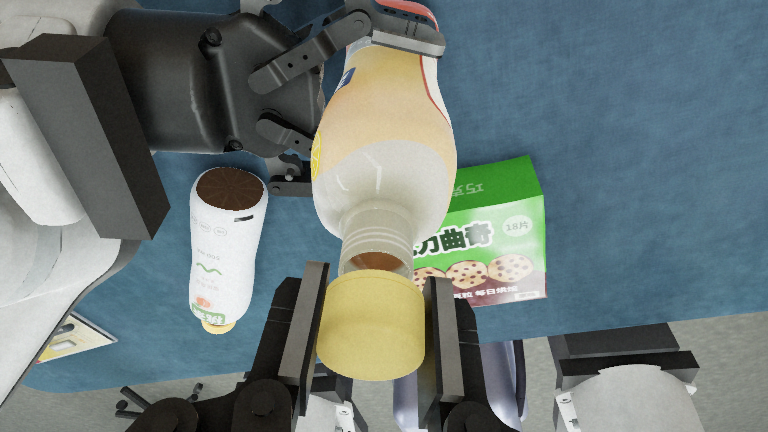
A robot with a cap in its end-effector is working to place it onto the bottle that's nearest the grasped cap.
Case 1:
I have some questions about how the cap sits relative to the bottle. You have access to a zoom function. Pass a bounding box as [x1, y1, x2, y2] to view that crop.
[270, 130, 500, 360]
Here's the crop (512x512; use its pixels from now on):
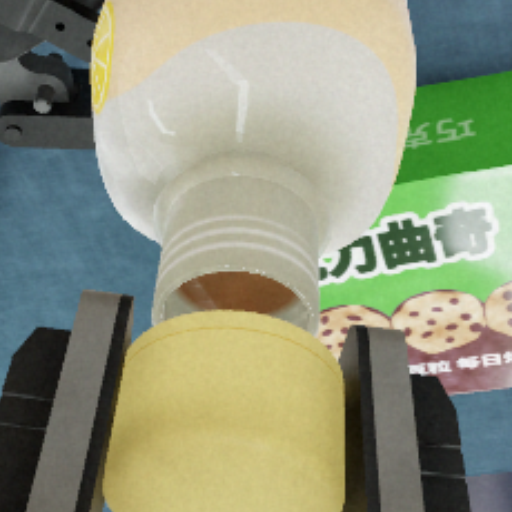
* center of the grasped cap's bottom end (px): [232, 380]
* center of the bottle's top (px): [235, 322]
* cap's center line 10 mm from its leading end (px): [227, 444]
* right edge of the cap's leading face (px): [343, 389]
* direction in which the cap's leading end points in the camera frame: [0.05, -0.68, 0.73]
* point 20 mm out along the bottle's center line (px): [227, 436]
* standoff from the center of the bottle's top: 14.4 mm
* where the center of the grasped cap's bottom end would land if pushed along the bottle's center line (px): [237, 301]
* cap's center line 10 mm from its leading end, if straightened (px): [227, 444]
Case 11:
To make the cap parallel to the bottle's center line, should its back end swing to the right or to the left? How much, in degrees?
0°
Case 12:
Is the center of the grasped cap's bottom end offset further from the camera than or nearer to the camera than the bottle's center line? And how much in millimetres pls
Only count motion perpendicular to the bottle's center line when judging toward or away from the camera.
nearer, 5.0 mm
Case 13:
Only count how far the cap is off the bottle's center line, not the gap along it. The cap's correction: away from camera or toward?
Away from the camera.
